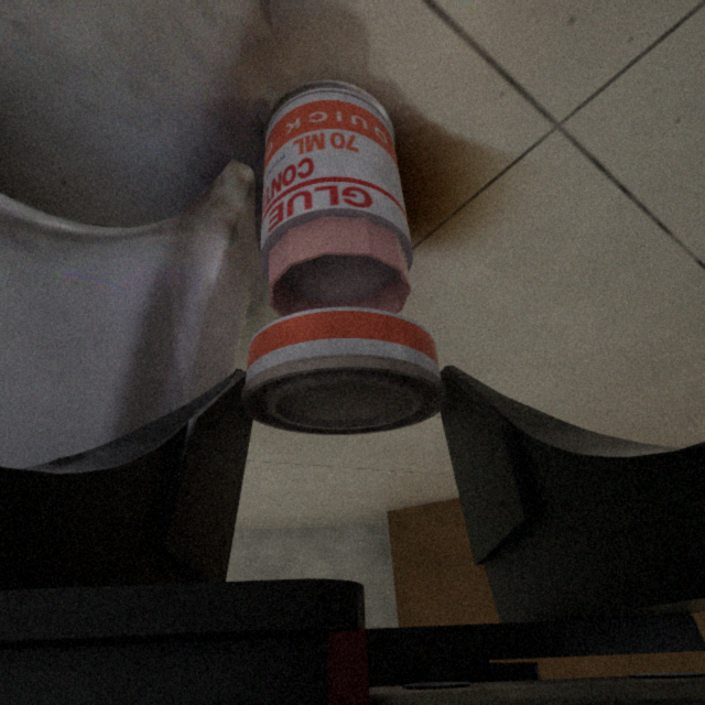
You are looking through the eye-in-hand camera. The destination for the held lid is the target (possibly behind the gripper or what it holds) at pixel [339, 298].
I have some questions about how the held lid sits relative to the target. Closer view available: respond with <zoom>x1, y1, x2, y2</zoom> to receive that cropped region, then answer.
<zoom>160, 130, 510, 480</zoom>
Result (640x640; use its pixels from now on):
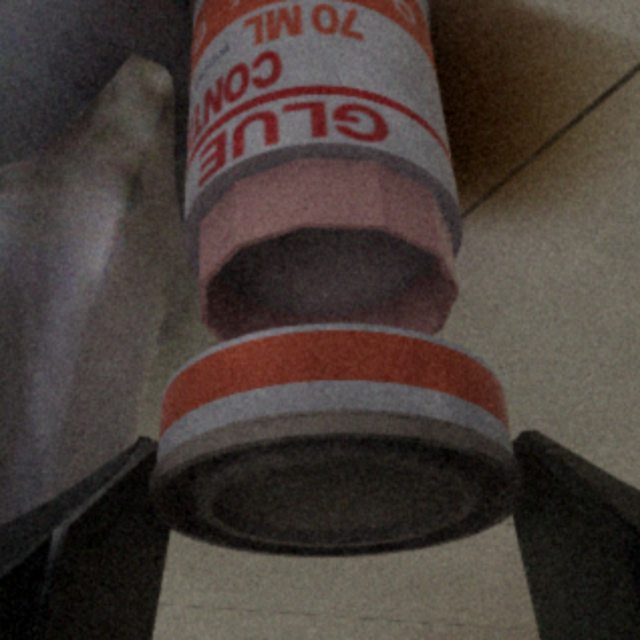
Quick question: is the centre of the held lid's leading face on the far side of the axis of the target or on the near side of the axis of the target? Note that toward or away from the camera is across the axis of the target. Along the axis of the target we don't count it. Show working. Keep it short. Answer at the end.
Leading end at [335, 414], target at [329, 308]
Gap along the axis ≈ 33.5 mm
Pushed straight on, it lands at [327, 279]
Its miss has a component of 29.2 px to the near side
Scale that way ≈ 2.54 px/mm
Offset = 29.2 / 2.54 = 11.5 mm
=> Near side
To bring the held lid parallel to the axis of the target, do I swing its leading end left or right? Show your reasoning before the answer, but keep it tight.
Leading end at [335, 414]
20 mm back along its center line: [338, 509]
If it were straight, that would be at [341, 508]
The difference has a component of 3.4 px left
At about 5.26 px/mm, that's 3.4 / 5.26 = 0.6 mm
Its rear end leans asin(0.6 / 20) = 2° that way, so its leading end points right
=> Left
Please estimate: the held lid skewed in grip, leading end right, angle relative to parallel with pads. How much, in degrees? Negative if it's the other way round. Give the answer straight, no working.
0
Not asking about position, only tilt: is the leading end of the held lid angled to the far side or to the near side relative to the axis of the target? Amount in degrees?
0°
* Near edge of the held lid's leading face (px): [329, 321]
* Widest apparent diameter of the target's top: 259 px
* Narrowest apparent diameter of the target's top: 147 px
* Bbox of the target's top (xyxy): [198, 222, 457, 371]
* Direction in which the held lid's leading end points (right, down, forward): [-0.04, -0.90, 0.44]
